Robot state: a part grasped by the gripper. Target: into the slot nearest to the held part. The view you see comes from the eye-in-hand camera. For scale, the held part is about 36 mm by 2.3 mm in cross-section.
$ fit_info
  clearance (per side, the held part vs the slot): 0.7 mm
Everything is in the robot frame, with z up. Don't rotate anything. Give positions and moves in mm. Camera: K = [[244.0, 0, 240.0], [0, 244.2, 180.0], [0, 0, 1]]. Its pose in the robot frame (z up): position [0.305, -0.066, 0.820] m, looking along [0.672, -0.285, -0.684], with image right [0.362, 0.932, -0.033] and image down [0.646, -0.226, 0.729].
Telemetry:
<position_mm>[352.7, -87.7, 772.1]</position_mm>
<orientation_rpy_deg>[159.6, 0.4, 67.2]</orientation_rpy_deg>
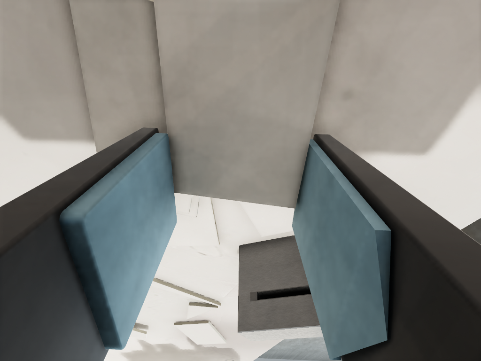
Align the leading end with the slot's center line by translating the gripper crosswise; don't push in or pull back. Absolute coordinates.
[352.7, -85.5, 775.5]
